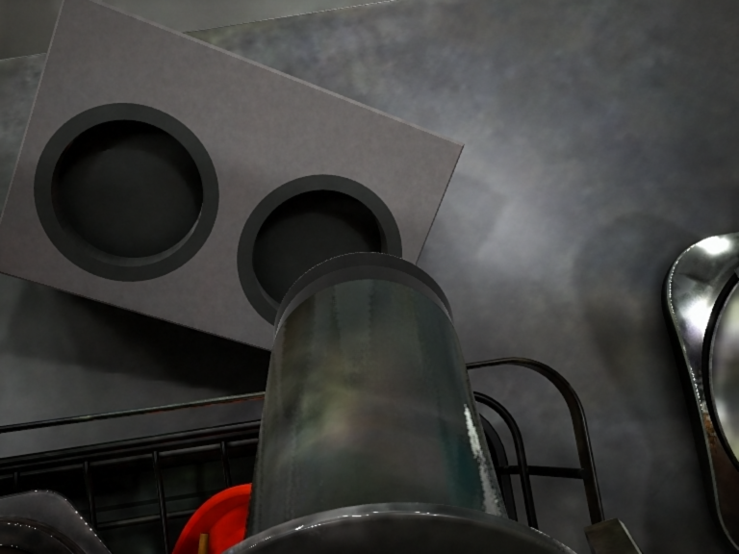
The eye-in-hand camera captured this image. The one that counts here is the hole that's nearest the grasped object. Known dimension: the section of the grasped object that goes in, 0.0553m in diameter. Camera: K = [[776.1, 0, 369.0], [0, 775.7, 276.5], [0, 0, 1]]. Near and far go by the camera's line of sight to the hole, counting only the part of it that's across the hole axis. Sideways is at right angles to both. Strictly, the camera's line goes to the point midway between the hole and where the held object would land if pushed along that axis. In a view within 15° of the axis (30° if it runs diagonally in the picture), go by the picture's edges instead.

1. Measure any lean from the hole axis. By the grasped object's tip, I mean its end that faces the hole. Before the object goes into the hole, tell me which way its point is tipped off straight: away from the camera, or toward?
Toward
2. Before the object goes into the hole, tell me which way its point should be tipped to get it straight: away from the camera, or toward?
Away
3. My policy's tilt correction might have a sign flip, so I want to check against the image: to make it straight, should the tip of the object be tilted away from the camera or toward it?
The tip should be tilted away from the camera.
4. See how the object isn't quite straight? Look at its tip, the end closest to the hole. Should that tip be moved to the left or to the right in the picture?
Left
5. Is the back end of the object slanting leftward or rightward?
It slants leftward.
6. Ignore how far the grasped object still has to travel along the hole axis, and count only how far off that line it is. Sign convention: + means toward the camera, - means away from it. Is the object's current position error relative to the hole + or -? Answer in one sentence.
The error is -.
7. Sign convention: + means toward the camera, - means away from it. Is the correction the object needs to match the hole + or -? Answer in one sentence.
The correction is +.
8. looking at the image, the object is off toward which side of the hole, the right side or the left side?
the right side
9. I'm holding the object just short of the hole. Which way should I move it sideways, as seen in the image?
Left.
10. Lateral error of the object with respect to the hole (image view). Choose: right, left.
Right
